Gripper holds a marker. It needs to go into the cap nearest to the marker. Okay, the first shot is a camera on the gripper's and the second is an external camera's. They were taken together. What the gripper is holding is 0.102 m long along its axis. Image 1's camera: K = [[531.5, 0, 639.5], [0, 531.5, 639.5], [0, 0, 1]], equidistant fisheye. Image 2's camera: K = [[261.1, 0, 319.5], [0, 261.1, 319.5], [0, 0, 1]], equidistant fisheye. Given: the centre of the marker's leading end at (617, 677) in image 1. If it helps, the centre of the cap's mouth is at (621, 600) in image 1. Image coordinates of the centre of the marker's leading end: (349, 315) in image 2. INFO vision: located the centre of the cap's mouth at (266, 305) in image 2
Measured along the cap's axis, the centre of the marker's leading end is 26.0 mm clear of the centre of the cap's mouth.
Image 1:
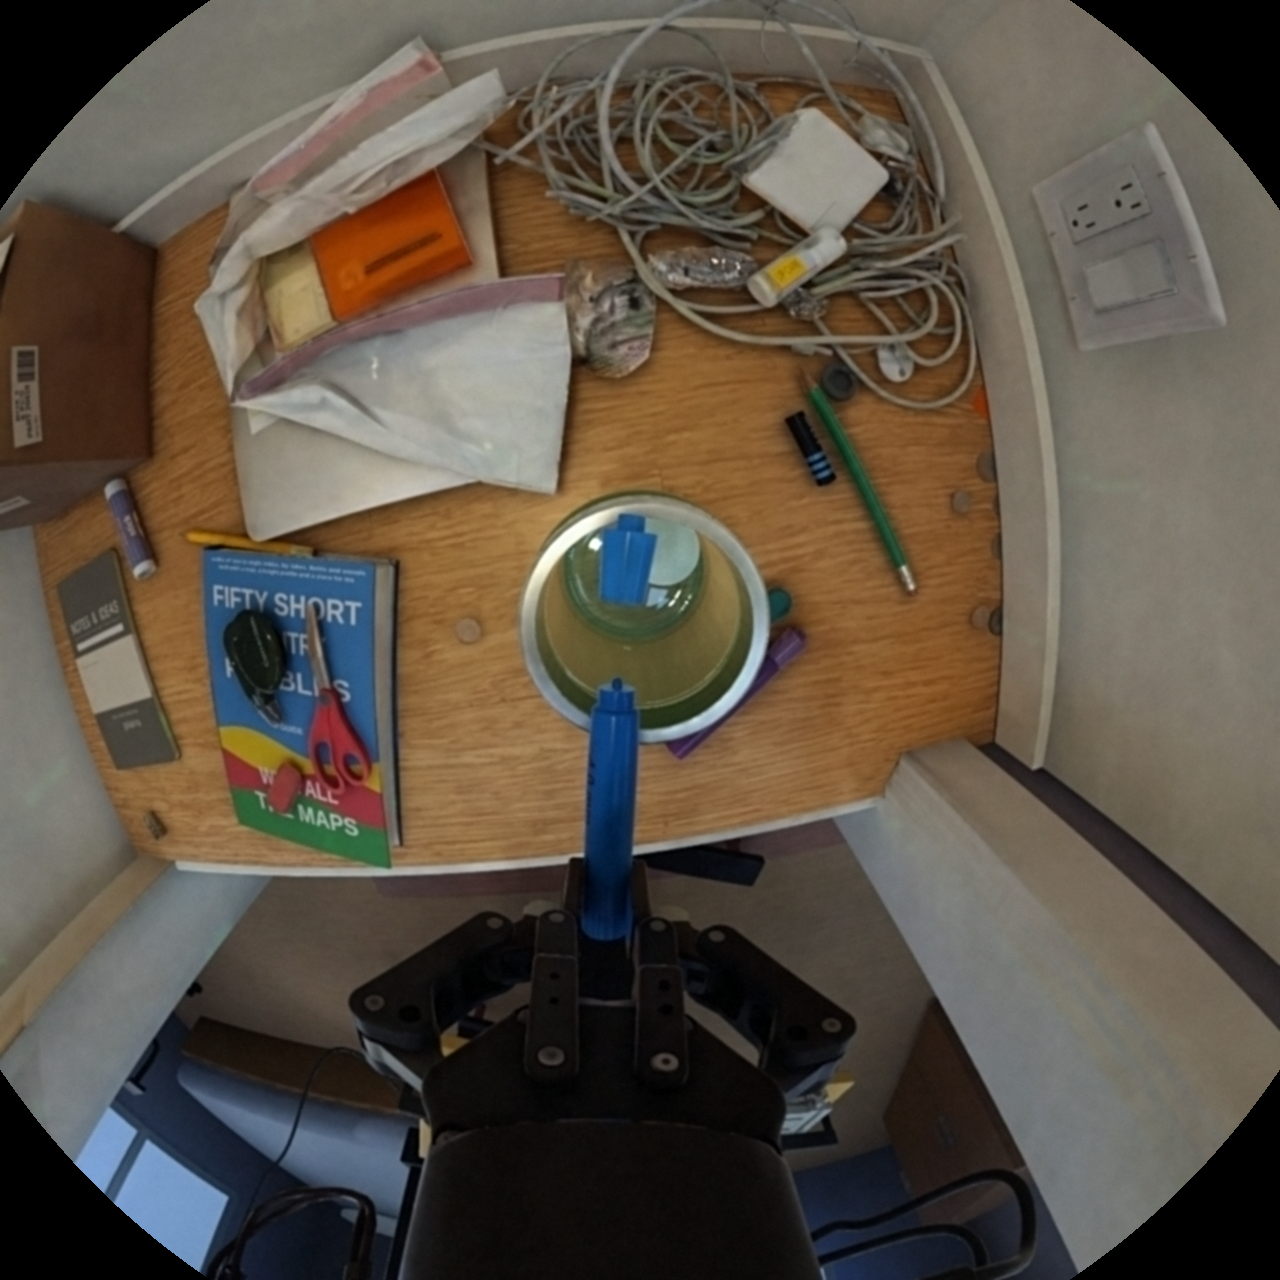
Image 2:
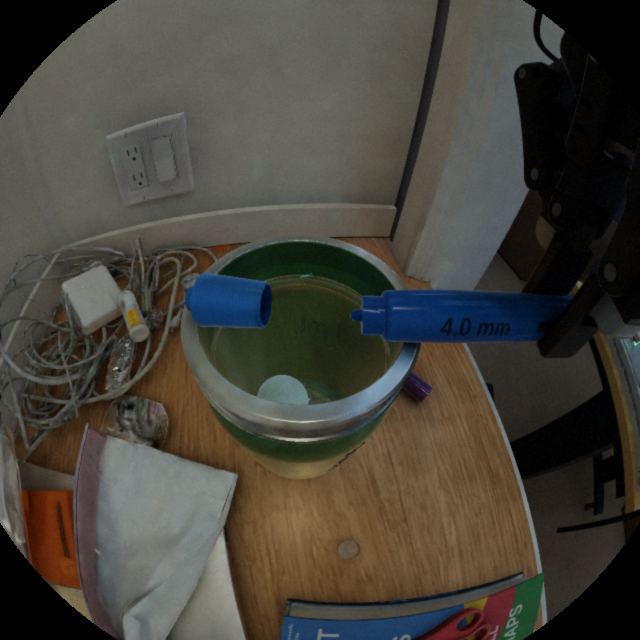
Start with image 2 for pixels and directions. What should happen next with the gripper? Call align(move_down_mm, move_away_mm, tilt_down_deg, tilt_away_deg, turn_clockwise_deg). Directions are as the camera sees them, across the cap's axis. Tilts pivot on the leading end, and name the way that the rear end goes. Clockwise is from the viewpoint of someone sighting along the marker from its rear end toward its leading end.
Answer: align(-0.7, -3.4, 5, 1, 0)
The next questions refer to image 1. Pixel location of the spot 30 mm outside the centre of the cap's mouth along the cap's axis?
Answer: (611, 690)
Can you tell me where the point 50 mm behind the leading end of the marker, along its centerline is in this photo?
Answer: (610, 813)
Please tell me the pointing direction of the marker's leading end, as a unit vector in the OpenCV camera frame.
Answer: [0.06, -0.99, -0.12]
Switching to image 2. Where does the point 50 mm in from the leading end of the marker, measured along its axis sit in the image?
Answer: (490, 316)
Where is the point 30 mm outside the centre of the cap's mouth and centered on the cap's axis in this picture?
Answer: (364, 314)
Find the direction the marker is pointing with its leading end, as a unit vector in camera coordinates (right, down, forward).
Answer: [-1.00, -0.01, 0.08]
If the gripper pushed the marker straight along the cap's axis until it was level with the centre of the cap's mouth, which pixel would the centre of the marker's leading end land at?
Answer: (268, 307)
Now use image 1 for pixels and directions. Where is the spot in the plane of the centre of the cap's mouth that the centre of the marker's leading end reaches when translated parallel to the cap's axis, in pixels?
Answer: (626, 599)
